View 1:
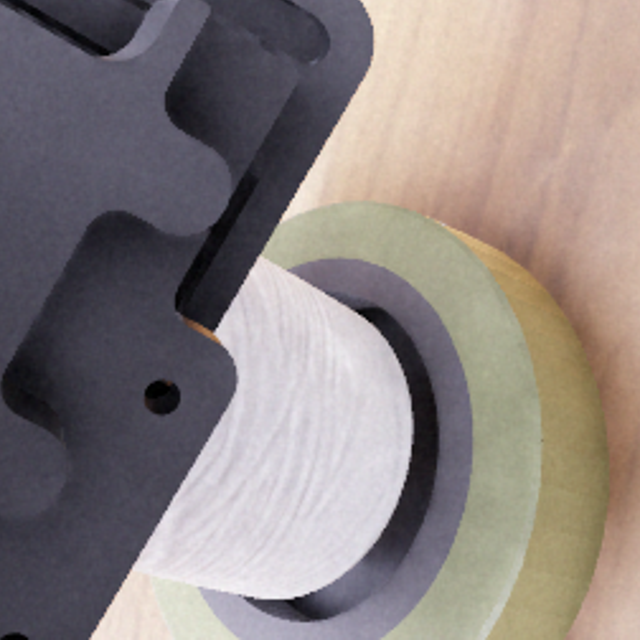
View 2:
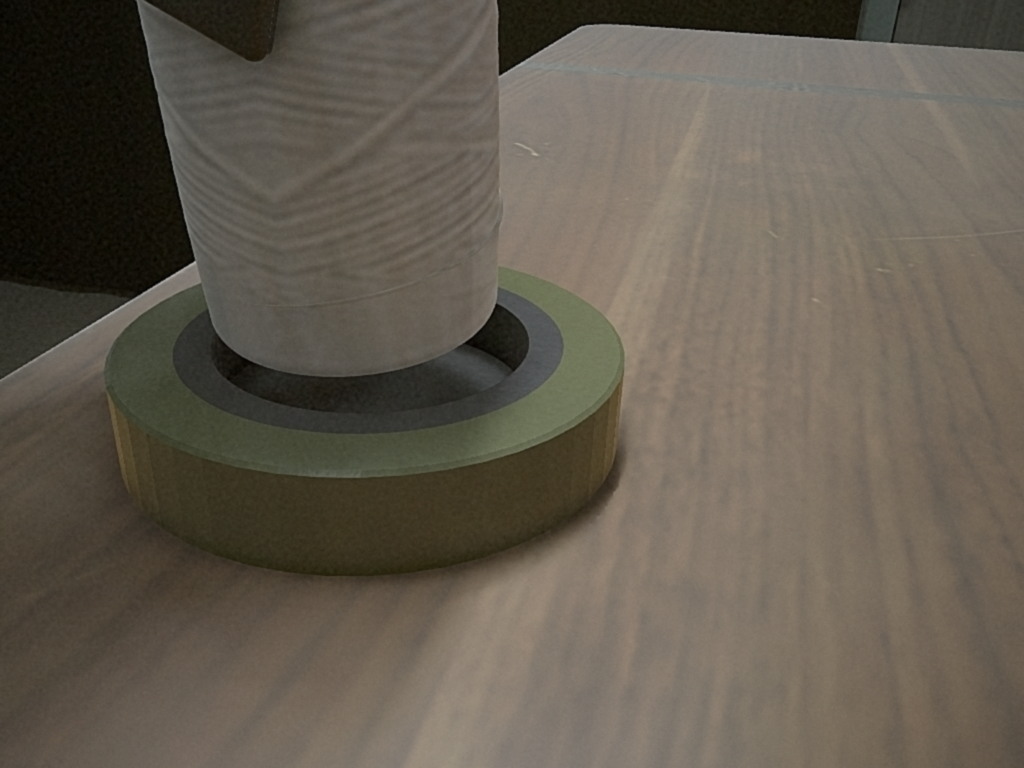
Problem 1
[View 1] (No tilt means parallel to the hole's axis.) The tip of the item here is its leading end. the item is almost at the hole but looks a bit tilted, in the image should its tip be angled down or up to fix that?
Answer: its tip should be angled up.
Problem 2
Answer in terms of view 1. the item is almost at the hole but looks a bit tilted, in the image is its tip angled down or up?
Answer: its tip is angled down.
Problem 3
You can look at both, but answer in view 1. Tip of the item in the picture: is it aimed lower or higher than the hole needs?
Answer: lower
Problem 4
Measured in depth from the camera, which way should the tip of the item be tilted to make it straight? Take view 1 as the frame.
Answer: Toward the camera
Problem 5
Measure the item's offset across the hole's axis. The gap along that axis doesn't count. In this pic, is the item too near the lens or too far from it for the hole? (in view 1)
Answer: Too near
